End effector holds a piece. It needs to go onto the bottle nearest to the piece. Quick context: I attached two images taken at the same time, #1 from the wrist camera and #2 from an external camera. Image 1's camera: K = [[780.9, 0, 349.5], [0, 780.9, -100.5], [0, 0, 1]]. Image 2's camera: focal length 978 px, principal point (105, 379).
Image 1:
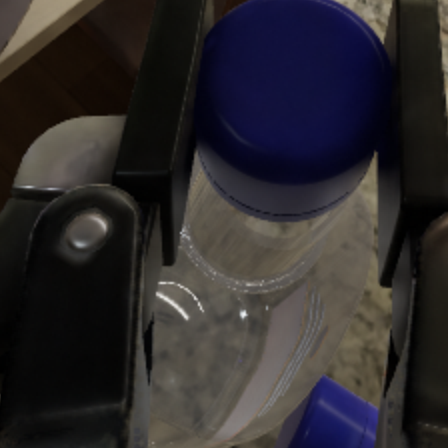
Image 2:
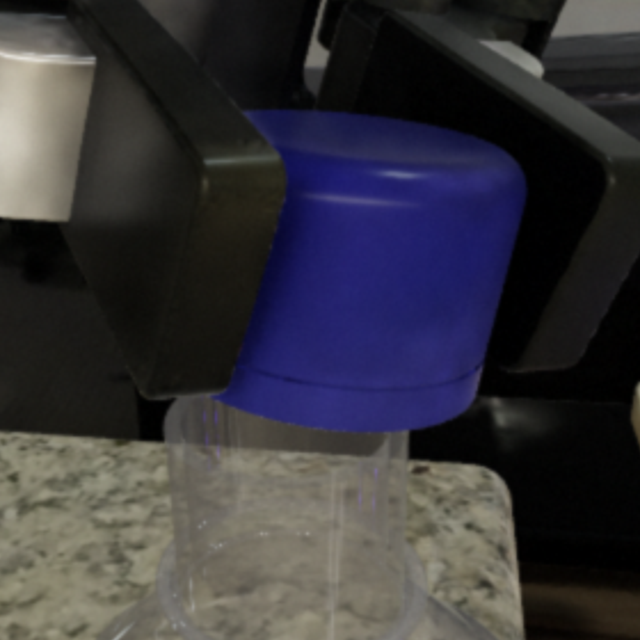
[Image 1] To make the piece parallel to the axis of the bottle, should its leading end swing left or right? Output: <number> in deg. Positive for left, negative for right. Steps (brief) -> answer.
Leading end at (286, 129)
20 mm back along its center line: (294, 78)
If it were straight, that would be at (318, 81)
The difference has a component of 23.6 px left
At about 6.64 px/mm, that's 23.6 / 6.64 = 3.6 mm
Its top leans asin(3.6 / 20) = 10° that way, so its leading end points right
=> 10
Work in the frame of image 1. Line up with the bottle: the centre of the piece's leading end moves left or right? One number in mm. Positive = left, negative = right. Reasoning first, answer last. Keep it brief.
Leading end at (286, 129), bottle at (281, 171)
Gap along the axis ≈ 8.2 mm
Pushed straight on, it lands at (275, 146)
Its miss has a component of 7.1 px left
Scale that way ≈ 5.66 px/mm
Offset = 7.1 / 5.66 = 1.3 mm
=> -1.3
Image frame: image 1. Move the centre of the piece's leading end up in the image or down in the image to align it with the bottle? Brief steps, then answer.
Leading end at (286, 129), bottle at (281, 171)
Gap along the axis ≈ 8.2 mm
Pushed straight on, it lands at (275, 146)
Its miss has a component of 23.9 px up in the image
Scale that way ≈ 5.74 px/mm
Offset = 23.9 / 5.74 = 4.2 mm
=> Down
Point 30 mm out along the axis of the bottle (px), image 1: (329, 104)
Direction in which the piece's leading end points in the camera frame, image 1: [-0.12, 0.61, 0.78]
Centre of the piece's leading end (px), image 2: (315, 363)
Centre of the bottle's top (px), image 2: (283, 419)
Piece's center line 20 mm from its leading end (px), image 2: (349, 157)
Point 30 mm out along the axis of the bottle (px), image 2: (277, 134)
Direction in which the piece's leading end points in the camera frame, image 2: [-0.07, 0.91, 0.41]
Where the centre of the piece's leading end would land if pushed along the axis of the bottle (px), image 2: (315, 434)
